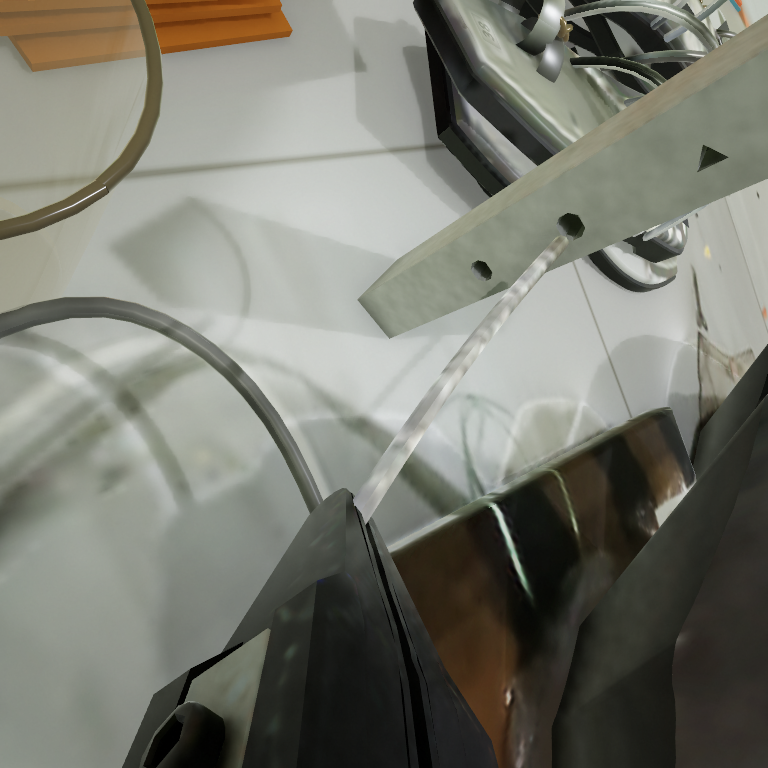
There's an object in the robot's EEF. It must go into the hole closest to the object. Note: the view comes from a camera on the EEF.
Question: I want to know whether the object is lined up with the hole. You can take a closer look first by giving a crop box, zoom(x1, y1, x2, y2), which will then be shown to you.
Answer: zoom(490, 180, 660, 350)
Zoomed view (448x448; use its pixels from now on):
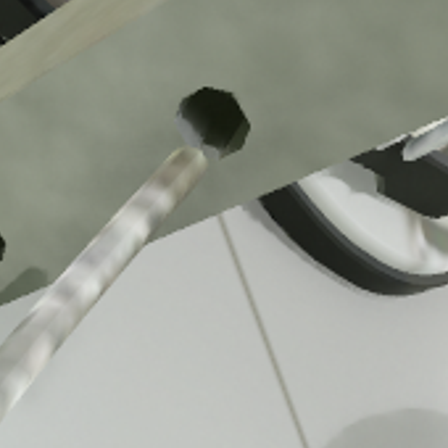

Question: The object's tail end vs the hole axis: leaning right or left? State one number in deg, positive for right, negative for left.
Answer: -1

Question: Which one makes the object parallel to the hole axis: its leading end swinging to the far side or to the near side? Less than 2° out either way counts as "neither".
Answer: neither

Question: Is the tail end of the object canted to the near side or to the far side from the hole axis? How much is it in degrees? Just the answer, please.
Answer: 1° to the far side

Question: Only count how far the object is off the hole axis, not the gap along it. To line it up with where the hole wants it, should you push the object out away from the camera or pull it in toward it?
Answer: Push out

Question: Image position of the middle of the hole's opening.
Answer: (211, 124)

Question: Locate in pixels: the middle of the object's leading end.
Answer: (189, 163)

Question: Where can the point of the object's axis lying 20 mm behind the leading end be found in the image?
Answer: (106, 279)

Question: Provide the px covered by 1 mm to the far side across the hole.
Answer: 9.3

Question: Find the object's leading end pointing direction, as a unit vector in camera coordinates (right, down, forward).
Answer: [0.56, -0.67, 0.49]

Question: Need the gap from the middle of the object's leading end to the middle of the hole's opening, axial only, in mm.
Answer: 13

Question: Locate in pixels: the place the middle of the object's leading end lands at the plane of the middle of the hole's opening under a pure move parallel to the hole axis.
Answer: (232, 97)

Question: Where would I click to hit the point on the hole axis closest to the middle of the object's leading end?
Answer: (167, 189)

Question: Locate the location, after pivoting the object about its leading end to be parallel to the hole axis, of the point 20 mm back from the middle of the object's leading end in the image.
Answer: (111, 279)

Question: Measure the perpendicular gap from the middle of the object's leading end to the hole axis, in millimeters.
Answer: 4
